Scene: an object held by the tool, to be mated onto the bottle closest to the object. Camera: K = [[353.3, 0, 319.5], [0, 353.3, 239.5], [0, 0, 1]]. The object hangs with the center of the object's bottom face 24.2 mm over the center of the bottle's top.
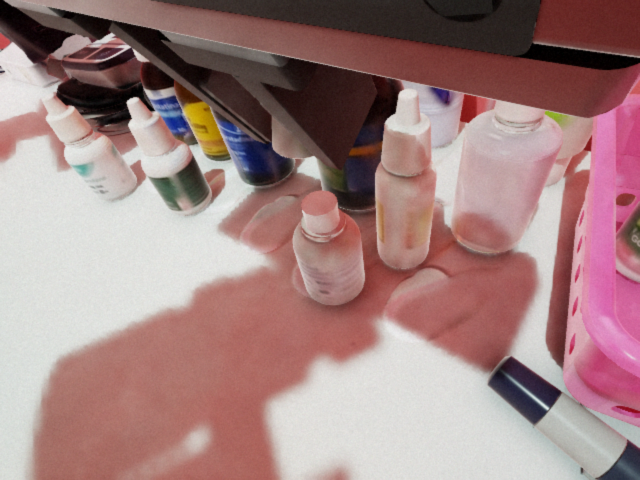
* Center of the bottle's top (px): (318, 202)
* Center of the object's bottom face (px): (300, 144)
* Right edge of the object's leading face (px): (328, 140)
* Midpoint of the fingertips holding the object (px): (311, 116)
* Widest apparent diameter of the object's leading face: 56 px
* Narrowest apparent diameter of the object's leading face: 29 px
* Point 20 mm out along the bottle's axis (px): (309, 161)
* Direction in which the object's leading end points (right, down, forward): [0.04, 0.70, 0.71]
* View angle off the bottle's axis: 48°
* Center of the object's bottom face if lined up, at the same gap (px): (307, 151)
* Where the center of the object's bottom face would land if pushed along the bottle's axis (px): (312, 195)

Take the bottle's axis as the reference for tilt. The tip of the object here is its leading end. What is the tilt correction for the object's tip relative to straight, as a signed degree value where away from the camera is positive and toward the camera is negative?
+3°

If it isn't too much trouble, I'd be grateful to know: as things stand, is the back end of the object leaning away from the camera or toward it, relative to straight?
Away

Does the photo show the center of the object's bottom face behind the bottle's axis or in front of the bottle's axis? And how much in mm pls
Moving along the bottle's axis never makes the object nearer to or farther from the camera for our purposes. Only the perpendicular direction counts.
5 mm behind

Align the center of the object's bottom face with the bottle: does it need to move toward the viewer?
Yes

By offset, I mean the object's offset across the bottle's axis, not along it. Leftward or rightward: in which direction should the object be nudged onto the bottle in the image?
Rightward

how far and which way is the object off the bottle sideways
2 mm left

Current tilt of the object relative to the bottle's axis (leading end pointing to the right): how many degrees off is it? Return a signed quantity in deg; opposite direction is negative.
-7
